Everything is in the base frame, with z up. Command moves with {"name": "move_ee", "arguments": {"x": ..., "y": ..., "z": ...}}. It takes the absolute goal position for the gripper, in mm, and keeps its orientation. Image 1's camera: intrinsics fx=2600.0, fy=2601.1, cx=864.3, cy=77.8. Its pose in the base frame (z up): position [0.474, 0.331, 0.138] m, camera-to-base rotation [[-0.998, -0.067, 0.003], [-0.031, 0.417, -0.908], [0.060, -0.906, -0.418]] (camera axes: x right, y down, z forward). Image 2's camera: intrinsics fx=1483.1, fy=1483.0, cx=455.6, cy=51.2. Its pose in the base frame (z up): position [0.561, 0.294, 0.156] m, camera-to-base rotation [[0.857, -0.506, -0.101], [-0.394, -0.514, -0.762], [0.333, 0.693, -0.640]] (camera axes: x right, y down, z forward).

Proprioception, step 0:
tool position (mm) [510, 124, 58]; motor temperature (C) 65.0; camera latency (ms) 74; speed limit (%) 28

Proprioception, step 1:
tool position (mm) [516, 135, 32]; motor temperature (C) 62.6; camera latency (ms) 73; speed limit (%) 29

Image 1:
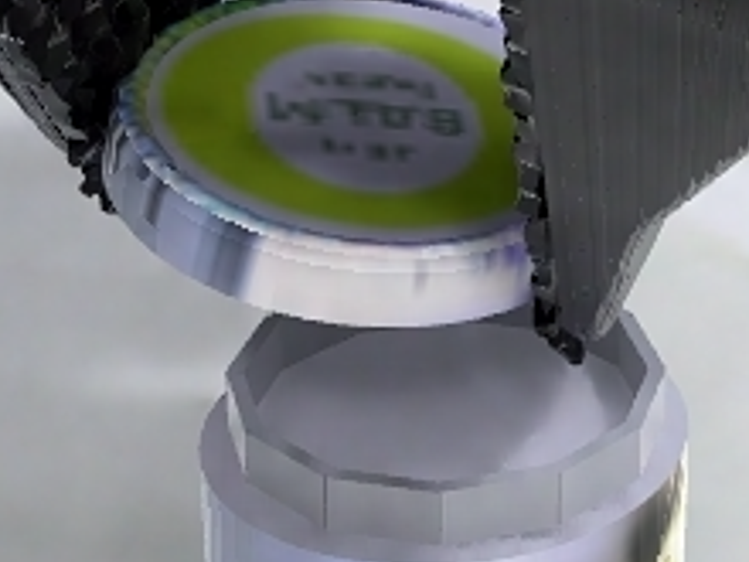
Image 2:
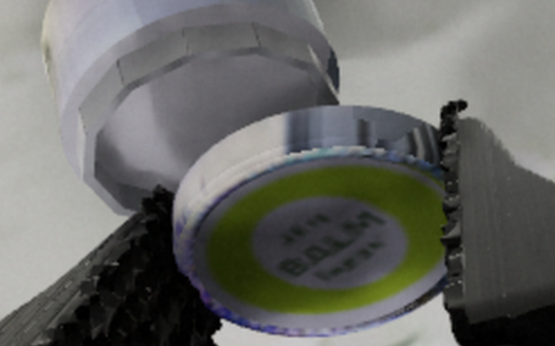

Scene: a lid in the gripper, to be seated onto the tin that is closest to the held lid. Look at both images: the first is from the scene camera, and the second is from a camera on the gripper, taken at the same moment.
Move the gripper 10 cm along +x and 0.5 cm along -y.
{"name": "move_ee", "arguments": {"x": 616, "y": 130, "z": 32}}

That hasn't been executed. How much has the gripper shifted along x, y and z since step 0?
[6, 11, -26]
